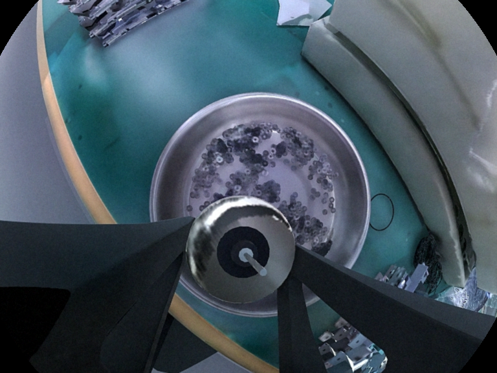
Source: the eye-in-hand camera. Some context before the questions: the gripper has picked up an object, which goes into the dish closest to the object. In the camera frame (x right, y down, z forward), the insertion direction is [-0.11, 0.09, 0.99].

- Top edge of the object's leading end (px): x=240, y=196
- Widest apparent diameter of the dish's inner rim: 215 px
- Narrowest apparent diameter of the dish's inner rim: 209 px
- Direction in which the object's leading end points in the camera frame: [-0.18, 0.18, 0.97]

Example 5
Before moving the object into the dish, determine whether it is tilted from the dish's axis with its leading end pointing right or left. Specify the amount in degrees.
Left, 3.6°

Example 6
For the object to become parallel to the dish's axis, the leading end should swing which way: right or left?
Right

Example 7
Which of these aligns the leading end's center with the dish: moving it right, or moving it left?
Right
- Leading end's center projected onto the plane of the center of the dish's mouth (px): x=236, y=236
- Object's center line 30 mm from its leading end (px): x=261, y=270

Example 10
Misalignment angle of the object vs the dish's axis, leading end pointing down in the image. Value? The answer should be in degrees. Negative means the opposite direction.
5.2

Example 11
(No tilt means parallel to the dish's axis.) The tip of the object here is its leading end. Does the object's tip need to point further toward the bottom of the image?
No
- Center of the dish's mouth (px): x=274, y=205
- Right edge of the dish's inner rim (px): x=366, y=202

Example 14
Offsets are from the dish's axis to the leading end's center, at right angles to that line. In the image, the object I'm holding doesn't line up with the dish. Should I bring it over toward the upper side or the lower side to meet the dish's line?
upper

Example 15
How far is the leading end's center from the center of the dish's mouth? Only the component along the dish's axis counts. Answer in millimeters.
Unclear from nearly end-on: about 23 to 34 mm. A side view would settle it.
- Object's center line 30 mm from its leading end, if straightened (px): x=252, y=283
